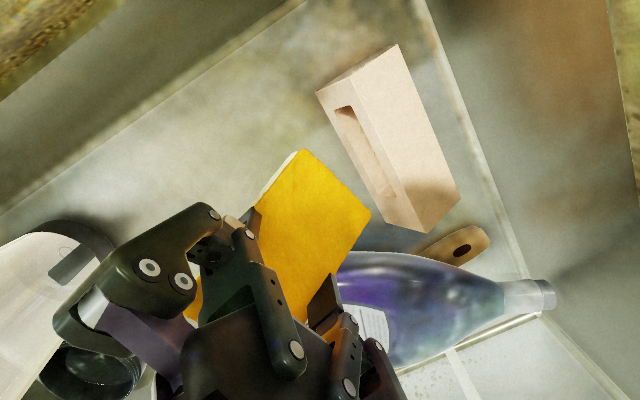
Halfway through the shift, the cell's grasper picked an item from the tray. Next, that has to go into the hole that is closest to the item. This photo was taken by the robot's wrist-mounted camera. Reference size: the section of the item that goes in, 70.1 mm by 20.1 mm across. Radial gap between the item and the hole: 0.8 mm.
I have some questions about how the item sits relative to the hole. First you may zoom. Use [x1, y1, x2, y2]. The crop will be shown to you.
[160, 30, 430, 300]
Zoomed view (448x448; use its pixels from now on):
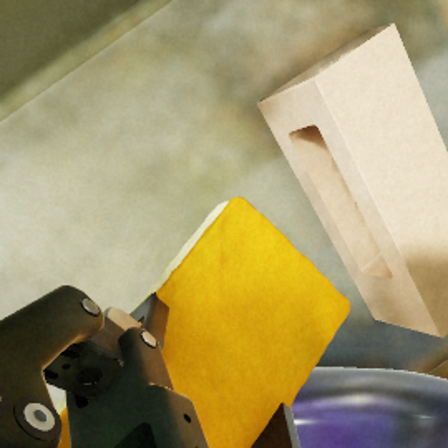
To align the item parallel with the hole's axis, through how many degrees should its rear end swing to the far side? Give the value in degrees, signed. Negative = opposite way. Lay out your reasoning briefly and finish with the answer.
If it were straight, the item would be seen about 68° from end-on
It's seen about 66° from end-on
Its rear end leans 68 - 66 = 2° to the near side, so its leading end points to the far side
Answer: +2
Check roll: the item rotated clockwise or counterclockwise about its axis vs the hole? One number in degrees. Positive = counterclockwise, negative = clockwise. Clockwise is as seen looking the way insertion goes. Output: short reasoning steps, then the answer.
Across its leading end, its midline runs from [234, 196] to [340, 302]
Matched to the hole, that would run from [237, 195] to [336, 302]
So it's rolled about 5° counterclockwise
Answer: +5
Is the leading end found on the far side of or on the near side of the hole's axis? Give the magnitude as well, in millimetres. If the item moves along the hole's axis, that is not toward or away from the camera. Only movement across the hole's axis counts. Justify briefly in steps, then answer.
Leading end at [290, 252], hole at [341, 206]
Gap along the axis ≈ 25.6 mm
Pushed straight in, it lands at [333, 217]
Its miss has a component of 13.2 px to the far side
Scale that way ≈ 1.19 px/mm
Offset = 13.2 / 1.19 = 11.1 mm
Answer: Far side, 11.1 mm
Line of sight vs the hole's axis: 60°
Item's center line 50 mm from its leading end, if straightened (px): [196, 328]
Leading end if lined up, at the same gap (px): [296, 243]
